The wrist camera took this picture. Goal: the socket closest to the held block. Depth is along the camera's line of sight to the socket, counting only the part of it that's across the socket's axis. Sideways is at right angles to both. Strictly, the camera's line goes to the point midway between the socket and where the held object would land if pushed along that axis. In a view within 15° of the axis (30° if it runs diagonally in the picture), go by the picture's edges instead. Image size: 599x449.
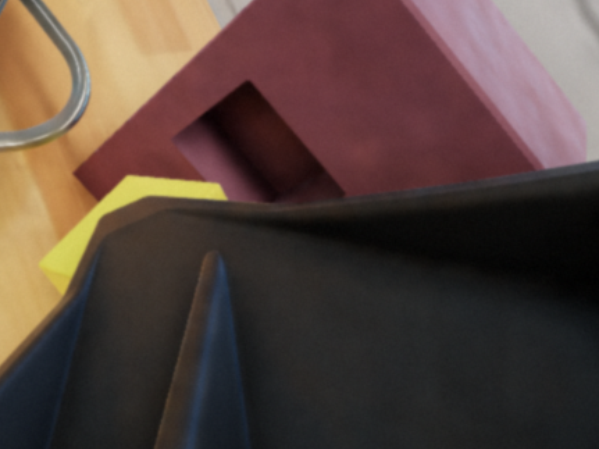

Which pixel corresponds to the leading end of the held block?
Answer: [198, 228]
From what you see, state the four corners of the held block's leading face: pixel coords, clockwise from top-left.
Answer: [126, 173], [220, 182], [275, 286], [182, 262]
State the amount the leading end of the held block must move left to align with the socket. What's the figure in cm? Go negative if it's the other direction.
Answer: 0.0
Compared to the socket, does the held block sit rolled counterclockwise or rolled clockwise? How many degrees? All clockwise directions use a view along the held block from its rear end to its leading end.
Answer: Clockwise, 23.7 degrees
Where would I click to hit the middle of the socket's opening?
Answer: [250, 164]
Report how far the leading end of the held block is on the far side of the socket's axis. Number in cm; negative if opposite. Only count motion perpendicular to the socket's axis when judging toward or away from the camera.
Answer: 0.8
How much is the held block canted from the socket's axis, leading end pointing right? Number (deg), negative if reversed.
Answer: 0.5
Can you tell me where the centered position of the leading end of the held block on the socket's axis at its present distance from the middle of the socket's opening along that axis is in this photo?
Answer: [212, 212]
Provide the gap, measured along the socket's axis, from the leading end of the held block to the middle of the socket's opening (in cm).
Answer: 1.8 cm
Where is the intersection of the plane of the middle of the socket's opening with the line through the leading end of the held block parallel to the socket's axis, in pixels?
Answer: [235, 180]
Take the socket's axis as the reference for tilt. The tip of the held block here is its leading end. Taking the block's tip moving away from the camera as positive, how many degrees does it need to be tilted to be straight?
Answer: 7.0°
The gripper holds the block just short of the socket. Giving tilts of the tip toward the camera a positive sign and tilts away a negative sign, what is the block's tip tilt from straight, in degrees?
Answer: +7.0°
